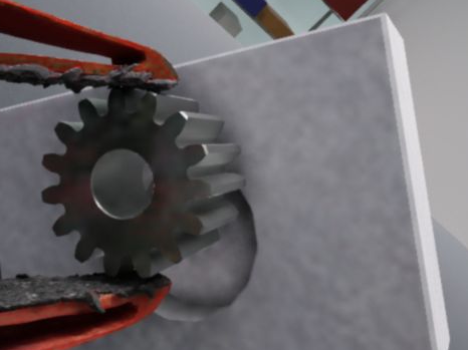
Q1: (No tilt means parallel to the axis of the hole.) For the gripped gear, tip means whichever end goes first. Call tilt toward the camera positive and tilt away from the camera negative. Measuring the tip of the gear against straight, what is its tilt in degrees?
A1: -6°
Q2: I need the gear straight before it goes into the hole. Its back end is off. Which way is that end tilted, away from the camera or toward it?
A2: Toward the camera.
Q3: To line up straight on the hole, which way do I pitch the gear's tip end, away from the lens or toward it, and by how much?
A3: Toward the lens, 6°
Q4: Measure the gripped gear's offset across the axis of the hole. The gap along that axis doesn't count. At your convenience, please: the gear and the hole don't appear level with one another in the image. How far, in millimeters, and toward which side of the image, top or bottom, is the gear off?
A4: Toward the top, 16.2 mm
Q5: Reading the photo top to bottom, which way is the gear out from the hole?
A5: Toward the top
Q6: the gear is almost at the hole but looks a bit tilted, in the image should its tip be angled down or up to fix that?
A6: its tip should be angled down.
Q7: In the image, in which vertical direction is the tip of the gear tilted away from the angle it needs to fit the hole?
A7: Up
